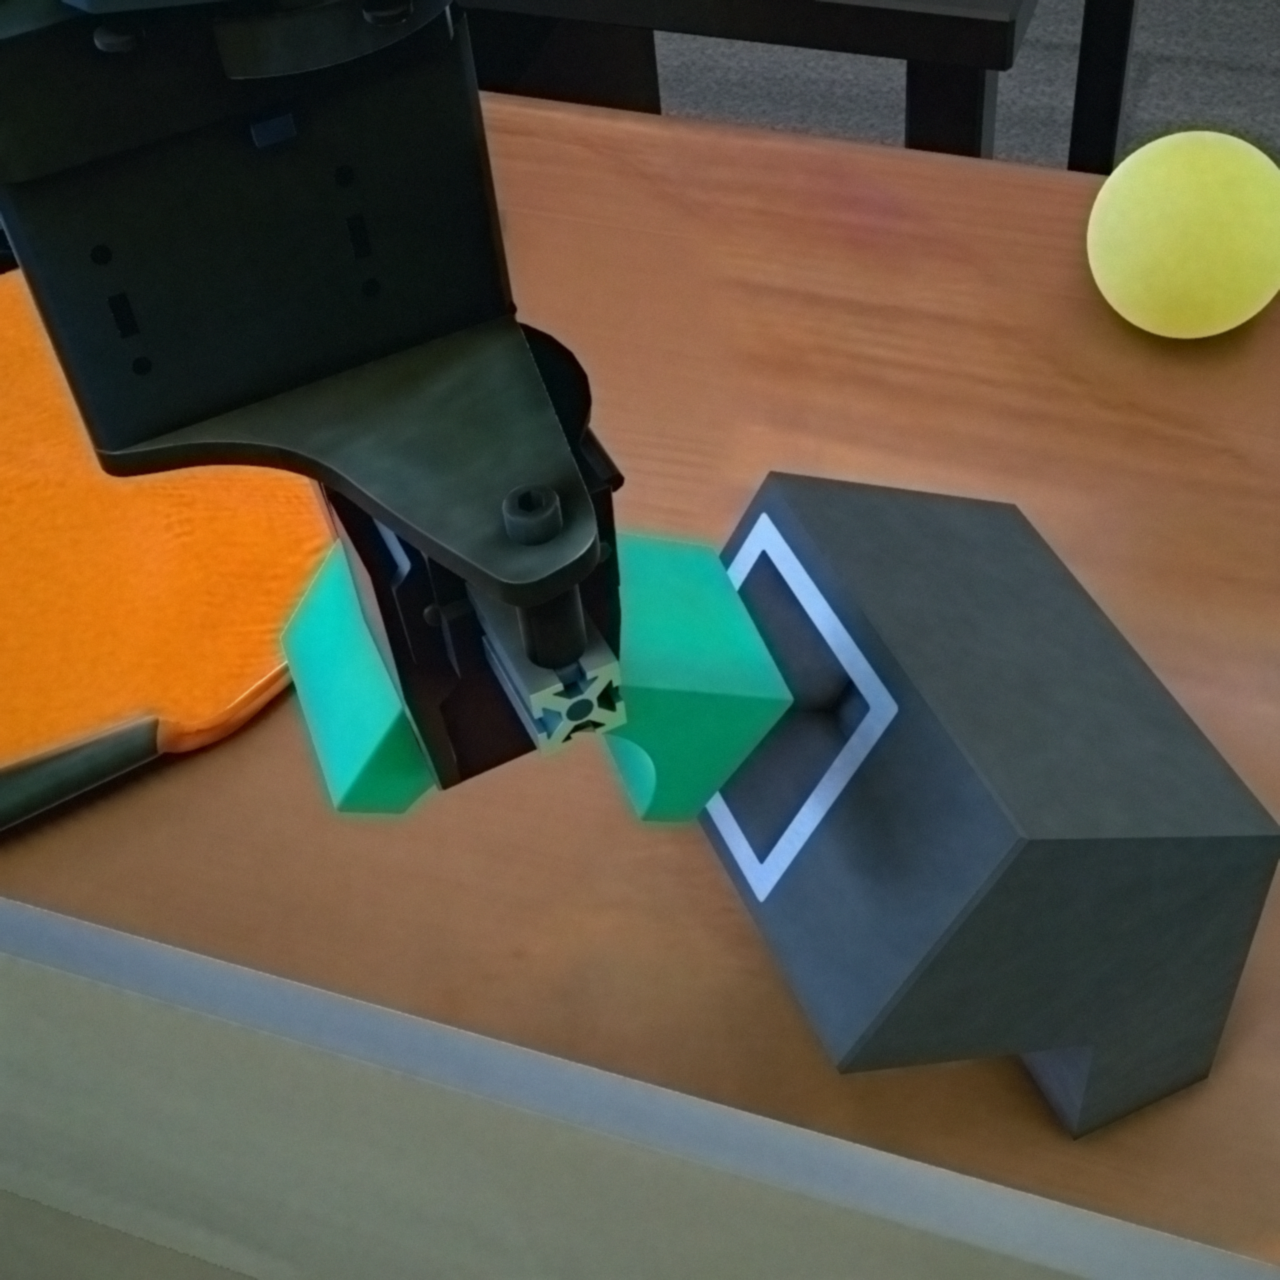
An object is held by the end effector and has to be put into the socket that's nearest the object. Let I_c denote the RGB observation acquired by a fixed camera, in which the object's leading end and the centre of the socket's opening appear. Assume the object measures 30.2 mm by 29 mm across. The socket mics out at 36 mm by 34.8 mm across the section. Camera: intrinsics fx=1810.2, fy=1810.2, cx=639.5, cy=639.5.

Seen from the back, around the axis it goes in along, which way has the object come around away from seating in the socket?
Clockwise
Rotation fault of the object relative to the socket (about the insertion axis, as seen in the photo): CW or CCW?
CW
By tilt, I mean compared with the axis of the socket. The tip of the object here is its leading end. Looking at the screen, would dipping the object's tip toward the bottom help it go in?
No
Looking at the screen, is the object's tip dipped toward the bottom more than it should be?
Yes
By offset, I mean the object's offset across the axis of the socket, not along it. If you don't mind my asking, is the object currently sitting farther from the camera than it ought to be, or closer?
closer
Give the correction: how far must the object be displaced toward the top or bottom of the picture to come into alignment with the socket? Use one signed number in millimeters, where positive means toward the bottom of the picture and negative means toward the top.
+2.9 mm
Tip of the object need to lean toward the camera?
Yes
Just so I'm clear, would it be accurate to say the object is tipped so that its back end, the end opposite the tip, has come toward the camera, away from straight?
Yes
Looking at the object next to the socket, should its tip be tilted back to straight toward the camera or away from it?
Its tip should be tilted back toward the camera.
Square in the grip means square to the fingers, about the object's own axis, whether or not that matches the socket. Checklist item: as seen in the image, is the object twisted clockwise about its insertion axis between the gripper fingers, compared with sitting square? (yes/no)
Yes
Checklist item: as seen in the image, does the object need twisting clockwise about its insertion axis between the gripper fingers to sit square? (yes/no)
No
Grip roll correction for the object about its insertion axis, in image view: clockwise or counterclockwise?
counterclockwise
